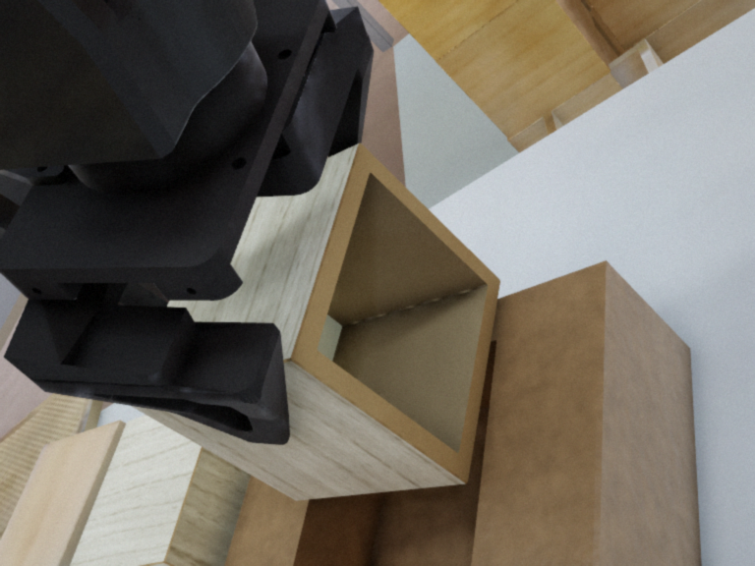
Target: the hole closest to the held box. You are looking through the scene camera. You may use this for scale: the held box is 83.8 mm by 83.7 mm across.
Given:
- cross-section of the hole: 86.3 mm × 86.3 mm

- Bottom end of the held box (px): (397, 391)
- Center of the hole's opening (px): (391, 466)
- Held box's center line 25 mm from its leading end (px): (355, 360)
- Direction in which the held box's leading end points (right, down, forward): [0.64, 0.54, 0.55]
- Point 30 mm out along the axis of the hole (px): (334, 430)
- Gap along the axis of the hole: 4 mm
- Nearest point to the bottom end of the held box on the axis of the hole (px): (384, 462)
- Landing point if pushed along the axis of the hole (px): (403, 396)

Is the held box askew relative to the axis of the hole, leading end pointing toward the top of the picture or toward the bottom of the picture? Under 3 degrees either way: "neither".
neither

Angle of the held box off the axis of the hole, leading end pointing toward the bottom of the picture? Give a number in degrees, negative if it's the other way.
+1

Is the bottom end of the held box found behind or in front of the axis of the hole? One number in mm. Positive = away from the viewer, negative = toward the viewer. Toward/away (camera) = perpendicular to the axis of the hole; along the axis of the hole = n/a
+17

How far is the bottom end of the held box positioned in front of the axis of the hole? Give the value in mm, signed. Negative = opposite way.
-17

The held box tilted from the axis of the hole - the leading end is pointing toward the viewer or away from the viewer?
Away

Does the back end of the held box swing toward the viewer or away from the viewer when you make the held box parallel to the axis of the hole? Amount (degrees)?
Away, 2 degrees

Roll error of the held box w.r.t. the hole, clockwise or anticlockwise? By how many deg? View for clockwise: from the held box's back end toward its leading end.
Clockwise, 3 degrees

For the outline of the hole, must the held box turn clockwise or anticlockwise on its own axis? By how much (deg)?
Anticlockwise, 3 degrees

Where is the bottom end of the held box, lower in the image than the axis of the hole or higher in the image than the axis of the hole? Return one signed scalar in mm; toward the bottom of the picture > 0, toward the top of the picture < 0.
-25

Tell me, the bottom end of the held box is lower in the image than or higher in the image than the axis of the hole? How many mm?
Higher, 25 mm
